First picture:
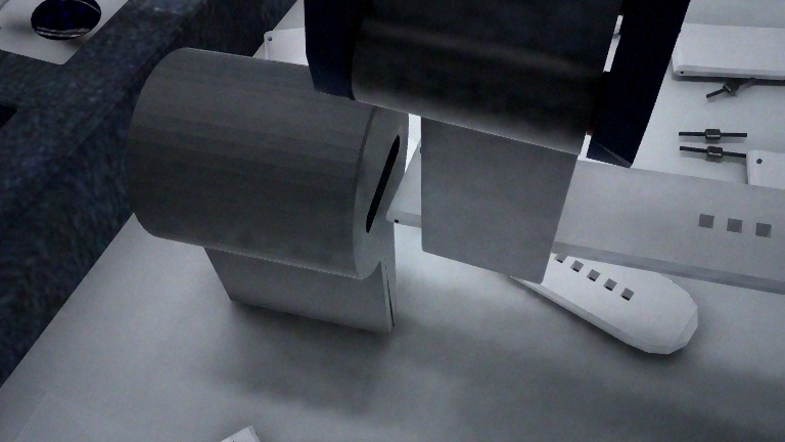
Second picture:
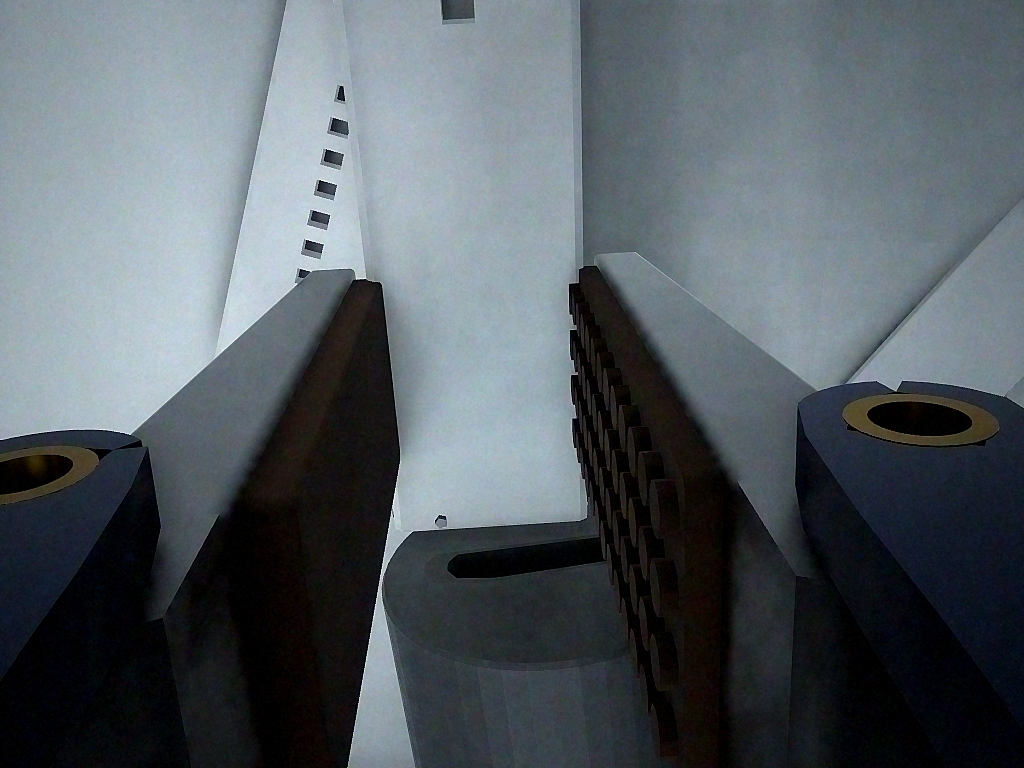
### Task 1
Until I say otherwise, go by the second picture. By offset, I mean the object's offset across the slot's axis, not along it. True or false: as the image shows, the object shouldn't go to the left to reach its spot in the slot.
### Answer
True
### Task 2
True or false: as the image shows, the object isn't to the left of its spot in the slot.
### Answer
False
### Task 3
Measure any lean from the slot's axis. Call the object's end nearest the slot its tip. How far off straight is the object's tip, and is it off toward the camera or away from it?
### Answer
6°, away from the camera
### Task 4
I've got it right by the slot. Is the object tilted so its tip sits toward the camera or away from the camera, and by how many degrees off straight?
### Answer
Tip away from the camera, 6°
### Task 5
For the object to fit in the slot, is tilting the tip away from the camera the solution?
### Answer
No
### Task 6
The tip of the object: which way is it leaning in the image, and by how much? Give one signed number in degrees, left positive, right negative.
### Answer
4°
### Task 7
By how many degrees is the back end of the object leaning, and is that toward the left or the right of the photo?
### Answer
4°, toward the right.
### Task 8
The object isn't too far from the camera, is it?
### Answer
Yes, it is.
